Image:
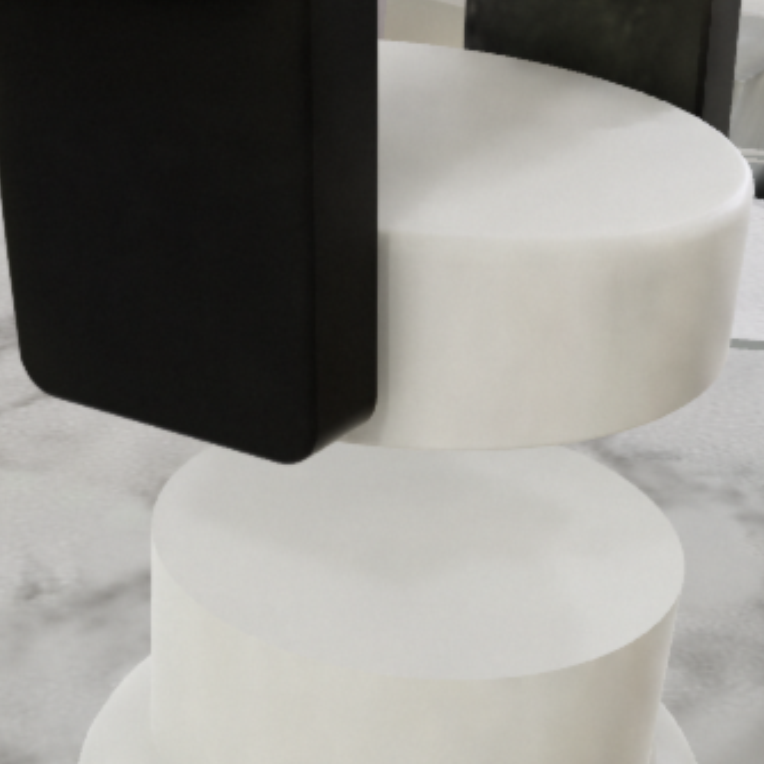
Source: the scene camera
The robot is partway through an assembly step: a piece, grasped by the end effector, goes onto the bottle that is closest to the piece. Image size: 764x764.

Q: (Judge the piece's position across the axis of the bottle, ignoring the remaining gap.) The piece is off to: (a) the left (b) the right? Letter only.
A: a
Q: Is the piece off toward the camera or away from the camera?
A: away from the camera
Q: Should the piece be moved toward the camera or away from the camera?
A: toward the camera
